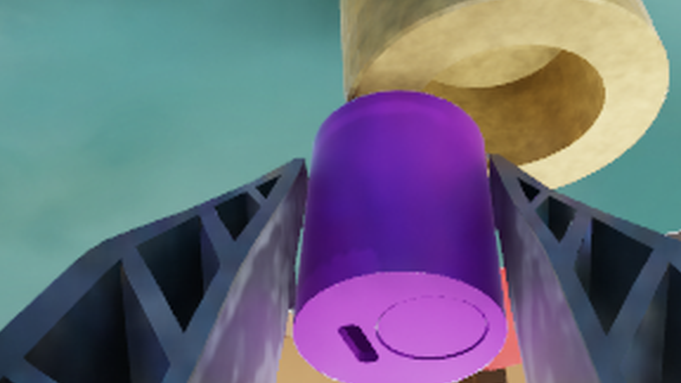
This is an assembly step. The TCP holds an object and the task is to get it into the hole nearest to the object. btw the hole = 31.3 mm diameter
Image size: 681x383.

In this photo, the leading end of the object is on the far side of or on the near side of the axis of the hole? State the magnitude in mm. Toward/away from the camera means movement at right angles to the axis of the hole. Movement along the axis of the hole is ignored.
1.6 mm to the far side
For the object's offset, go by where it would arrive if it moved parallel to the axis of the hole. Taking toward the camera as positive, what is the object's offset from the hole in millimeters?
-1.6 mm
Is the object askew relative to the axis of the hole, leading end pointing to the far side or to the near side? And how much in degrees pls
7° to the far side
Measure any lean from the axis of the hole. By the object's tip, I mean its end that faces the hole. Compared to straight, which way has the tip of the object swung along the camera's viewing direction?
Away from the camera
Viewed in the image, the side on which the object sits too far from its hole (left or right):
Left
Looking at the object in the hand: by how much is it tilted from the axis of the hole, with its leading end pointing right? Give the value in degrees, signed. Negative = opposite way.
4
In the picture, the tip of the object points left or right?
right
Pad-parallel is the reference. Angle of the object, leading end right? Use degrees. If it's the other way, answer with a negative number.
0
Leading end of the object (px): (398, 151)
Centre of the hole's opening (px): (508, 111)
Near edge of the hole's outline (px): (502, 46)
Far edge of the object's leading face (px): (410, 206)
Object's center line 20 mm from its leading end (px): (399, 264)
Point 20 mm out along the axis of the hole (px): (537, 226)
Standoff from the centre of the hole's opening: 2.8 mm
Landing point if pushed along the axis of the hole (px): (397, 136)
